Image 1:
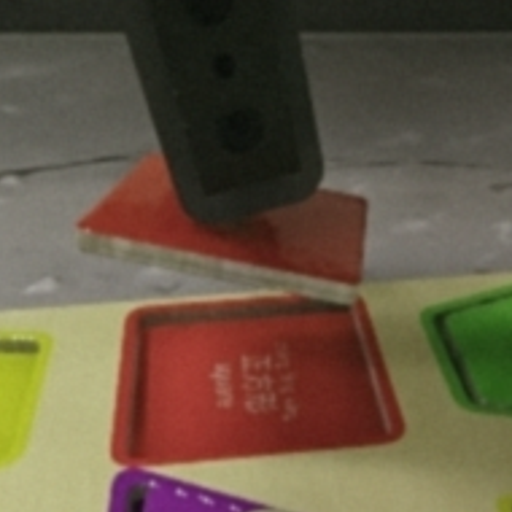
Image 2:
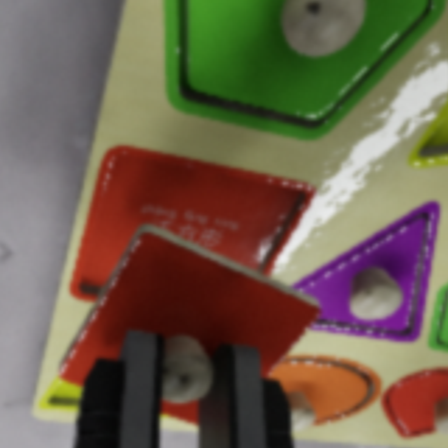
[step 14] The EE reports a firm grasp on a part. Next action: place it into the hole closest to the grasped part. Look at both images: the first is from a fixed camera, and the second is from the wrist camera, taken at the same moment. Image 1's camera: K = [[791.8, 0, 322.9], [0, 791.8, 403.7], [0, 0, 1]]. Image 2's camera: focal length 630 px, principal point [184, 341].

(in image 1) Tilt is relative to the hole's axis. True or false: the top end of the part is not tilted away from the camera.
False
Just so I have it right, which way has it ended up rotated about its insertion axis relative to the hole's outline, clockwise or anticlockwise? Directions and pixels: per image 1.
Clockwise
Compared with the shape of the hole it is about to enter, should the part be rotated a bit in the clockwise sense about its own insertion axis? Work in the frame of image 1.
No
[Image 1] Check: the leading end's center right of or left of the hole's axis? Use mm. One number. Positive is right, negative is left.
-1
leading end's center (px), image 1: [238, 230]
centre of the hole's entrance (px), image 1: [252, 366]
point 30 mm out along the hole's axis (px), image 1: [241, 216]
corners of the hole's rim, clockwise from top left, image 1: [137, 311], [352, 295], [395, 434], [123, 459]
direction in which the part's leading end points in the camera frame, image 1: [-0.18, 0.83, 0.53]
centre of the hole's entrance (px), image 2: [185, 246]
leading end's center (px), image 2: [185, 335]
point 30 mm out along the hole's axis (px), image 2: [198, 348]
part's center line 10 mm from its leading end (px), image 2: [188, 367]
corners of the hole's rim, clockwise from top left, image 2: [114, 151], [311, 192], [238, 316], [76, 293]
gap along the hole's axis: 26 mm
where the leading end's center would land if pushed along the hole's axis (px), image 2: [175, 246]
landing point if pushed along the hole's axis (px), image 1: [249, 359]
